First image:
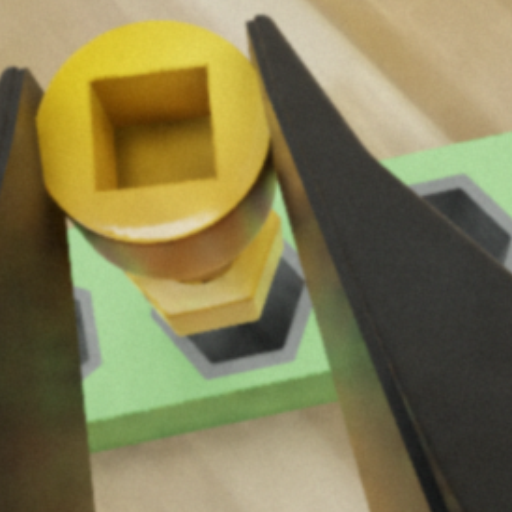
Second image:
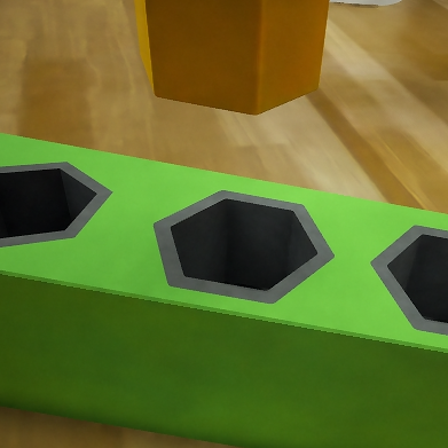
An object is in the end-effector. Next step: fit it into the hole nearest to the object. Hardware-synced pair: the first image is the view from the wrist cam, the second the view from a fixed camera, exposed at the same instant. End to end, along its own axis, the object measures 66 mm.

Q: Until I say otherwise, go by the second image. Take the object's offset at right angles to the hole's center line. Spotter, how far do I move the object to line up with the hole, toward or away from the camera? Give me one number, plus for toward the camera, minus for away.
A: -1.6 mm

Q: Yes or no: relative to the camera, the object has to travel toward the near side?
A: No

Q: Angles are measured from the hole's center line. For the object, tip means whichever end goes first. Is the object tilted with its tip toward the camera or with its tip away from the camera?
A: It's tilted 2.5° with its tip away from the camera.

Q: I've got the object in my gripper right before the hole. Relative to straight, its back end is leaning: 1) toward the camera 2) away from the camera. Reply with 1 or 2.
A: 1

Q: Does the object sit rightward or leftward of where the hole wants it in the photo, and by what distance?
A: Leftward, 3.3 mm
